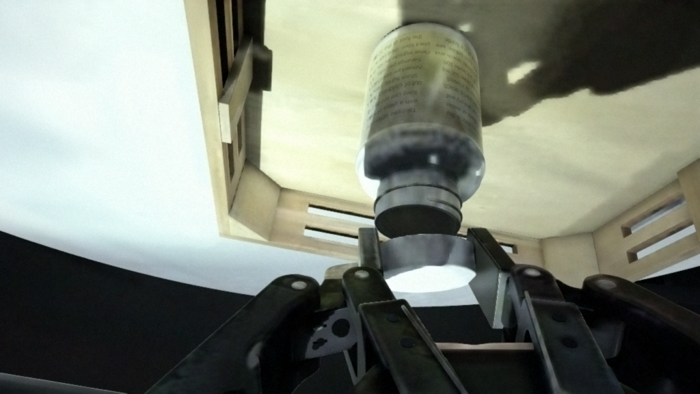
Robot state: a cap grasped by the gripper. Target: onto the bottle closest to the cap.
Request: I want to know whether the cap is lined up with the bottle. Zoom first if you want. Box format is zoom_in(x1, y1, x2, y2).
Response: zoom_in(310, 130, 520, 340)
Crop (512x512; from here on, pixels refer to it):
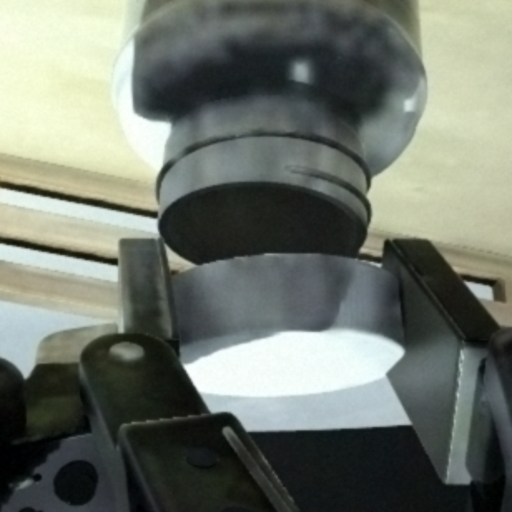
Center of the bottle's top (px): x=260, y=233
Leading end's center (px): x=272, y=297
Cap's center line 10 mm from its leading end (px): x=277, y=358
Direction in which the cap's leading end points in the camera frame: [0.00, -0.90, 0.44]
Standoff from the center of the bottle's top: 12 mm
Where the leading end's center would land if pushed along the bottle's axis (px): x=274, y=234
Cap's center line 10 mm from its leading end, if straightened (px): x=271, y=356

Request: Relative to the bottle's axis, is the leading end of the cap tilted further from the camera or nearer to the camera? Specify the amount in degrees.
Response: 6° nearer

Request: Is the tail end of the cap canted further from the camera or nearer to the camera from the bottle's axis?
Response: Further

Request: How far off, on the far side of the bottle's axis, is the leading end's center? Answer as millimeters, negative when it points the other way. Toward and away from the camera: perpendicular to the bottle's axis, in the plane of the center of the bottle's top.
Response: 0

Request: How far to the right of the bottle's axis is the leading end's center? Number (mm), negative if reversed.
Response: 2

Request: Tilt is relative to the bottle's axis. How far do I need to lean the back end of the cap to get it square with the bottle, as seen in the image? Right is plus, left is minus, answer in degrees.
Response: -6°

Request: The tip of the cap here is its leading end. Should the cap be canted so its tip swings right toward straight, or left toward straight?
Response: Right
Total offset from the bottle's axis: 2 mm
